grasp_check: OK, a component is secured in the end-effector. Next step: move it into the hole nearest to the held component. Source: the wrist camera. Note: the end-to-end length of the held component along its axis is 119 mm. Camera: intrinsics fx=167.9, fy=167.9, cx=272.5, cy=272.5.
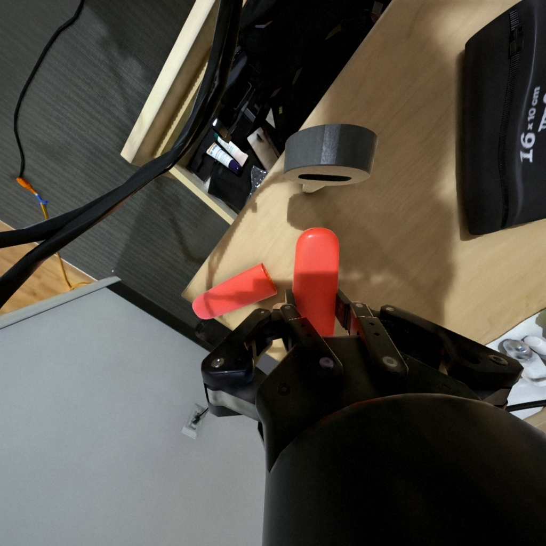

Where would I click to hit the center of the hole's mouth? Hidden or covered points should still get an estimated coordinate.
(324, 177)
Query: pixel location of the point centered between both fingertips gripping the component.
(310, 296)
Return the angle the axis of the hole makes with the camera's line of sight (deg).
78 degrees
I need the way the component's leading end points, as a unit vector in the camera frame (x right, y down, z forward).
[-0.01, -0.96, -0.29]
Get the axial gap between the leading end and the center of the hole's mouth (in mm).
34.0 mm
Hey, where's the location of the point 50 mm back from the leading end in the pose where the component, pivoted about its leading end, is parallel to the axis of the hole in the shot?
(309, 283)
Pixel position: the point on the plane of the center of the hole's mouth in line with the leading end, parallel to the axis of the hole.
(324, 181)
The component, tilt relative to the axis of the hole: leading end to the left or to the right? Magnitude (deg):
Left, 5 degrees
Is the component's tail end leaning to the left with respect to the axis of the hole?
No
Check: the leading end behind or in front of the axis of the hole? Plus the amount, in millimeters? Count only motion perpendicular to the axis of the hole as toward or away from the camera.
Can't tell exactly from this view: somewhere between 3.0 mm behind and 16.0 mm behind. I'd look again from closer, or from another side.
